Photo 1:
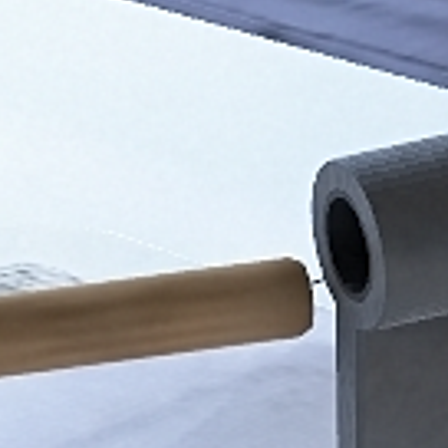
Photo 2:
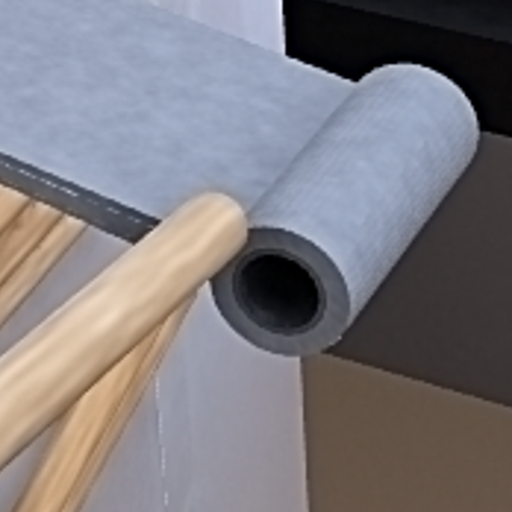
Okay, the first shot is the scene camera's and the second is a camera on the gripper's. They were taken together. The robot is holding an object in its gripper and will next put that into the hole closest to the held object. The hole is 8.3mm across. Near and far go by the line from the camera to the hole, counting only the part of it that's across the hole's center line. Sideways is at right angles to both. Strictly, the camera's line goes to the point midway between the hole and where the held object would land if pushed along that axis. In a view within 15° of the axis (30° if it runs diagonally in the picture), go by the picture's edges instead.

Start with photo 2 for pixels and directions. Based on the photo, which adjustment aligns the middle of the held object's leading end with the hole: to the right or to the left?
Right

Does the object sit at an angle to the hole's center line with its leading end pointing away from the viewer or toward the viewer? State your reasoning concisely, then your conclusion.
If it were straight, the object would be seen about 36° from end-on
It's seen about 27° from end-on
Its tail end leans 36 - 27 = 9° toward the viewer, so its leading end points away from the viewer
=> Away

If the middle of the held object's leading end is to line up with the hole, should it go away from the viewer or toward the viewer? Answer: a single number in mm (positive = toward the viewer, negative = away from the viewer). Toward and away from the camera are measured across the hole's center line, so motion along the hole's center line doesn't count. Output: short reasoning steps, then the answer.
Photo 2: leading end at (218, 221), hole at (278, 292)
Photo 1: leading end at (306, 295), hole at (347, 245)
Let g be the gap along the axis, d the offset away from photo 2's camera, and s the offset to the right in photo 2
s ≈ -8.9 mm
In photo 2 it looks -1.9 mm out along the axis: 0.6 g + 0.8 d + 0.02 s = -1.9
In photo 1 it looks 4.4 mm out along the axis: 0.93 g - 0.24 d - 0.29 s = 4.4
Solving: g = 1.2 mm, d = -3.0 mm
=> -3.0
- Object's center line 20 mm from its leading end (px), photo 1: (78, 326)
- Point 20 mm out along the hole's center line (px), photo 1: (130, 294)
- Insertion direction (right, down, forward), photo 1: [0.93, -0.20, 0.32]
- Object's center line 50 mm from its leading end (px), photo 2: (5, 408)
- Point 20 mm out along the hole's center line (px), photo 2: (198, 392)
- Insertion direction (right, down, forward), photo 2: [0.52, -0.45, 0.73]
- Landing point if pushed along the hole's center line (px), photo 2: (222, 216)
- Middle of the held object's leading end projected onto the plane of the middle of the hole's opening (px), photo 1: (318, 292)

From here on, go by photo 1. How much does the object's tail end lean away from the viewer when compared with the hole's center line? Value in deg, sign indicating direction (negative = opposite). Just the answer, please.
8
